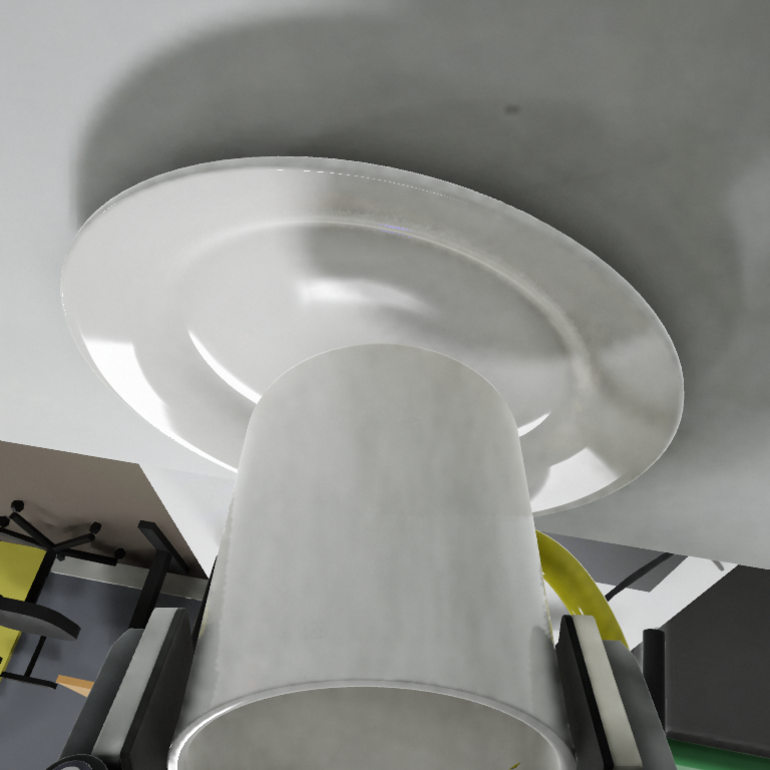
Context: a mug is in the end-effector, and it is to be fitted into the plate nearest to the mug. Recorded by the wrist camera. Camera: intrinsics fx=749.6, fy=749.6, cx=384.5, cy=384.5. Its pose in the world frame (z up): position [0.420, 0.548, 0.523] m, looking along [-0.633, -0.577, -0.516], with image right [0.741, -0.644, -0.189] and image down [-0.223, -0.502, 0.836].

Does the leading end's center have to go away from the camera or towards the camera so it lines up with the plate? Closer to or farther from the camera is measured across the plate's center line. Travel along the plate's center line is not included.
Away
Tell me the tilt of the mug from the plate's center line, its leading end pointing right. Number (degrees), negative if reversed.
-7
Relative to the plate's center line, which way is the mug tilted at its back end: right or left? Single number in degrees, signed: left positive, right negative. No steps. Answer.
-7
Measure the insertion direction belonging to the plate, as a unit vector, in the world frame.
[0.00, 0.00, -1.00]
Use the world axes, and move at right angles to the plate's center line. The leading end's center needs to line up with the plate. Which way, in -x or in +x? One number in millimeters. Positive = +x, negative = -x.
-7.6
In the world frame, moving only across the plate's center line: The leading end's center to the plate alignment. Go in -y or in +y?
+y
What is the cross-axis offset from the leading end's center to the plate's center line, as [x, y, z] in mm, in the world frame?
[-7.6, 6.0, 0.0]
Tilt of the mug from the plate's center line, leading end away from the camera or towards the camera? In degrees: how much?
Away, 20°
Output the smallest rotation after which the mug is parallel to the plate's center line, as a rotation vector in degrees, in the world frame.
[8, -19, 0]
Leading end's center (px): (382, 445)
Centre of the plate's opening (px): (361, 400)
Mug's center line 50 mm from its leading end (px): (378, 584)
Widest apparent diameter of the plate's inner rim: 604 px
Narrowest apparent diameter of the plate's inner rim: 315 px
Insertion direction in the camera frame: [0.19, -0.84, 0.52]
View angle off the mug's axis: 44°
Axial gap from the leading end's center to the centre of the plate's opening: 14.7 mm
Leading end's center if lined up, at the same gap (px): (351, 440)
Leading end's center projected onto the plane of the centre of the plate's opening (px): (391, 404)
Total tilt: 21°
